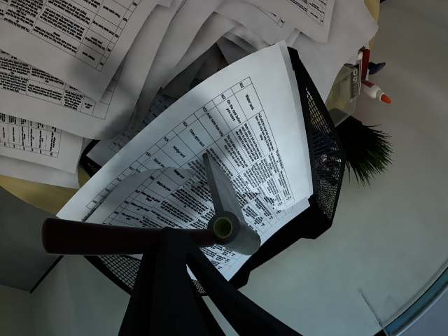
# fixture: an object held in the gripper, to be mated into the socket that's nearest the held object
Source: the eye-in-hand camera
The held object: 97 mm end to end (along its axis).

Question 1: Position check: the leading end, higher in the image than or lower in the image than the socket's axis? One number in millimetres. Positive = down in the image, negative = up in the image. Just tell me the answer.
9.6

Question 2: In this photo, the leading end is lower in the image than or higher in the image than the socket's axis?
Lower

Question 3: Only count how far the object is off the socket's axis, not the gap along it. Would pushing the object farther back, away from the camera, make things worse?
Yes

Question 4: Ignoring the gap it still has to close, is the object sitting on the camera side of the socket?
No

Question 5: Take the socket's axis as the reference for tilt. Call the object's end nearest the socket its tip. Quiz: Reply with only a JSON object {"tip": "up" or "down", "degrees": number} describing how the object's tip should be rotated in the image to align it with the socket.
{"tip": "down", "degrees": 14.7}

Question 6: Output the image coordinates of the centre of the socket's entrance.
(222, 227)

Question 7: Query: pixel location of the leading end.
(209, 237)

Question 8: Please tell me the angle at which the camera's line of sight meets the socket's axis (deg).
28.1

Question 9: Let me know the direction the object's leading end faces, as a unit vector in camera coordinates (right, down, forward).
[0.46, 0.24, 0.85]

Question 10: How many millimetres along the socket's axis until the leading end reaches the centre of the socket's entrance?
1.1 mm

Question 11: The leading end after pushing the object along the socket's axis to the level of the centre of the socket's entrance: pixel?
(210, 238)
